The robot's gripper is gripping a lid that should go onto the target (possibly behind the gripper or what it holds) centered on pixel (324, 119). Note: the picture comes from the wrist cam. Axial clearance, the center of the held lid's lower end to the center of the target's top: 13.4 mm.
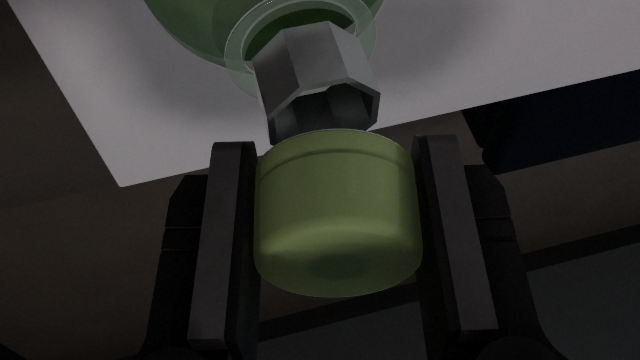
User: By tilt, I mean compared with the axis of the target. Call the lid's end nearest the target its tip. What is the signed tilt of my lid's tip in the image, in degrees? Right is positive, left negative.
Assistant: 12.6°
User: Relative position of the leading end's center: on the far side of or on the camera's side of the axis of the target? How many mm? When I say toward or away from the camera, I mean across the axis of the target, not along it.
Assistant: 0.5 mm to the camera's side
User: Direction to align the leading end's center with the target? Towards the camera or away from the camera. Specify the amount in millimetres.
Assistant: 0.5 mm away
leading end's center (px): (334, 177)
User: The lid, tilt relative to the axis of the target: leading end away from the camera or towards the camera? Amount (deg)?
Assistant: 4.2° away
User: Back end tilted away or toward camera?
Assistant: toward
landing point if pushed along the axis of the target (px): (316, 120)
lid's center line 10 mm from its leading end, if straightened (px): (349, 224)
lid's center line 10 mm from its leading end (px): (336, 225)
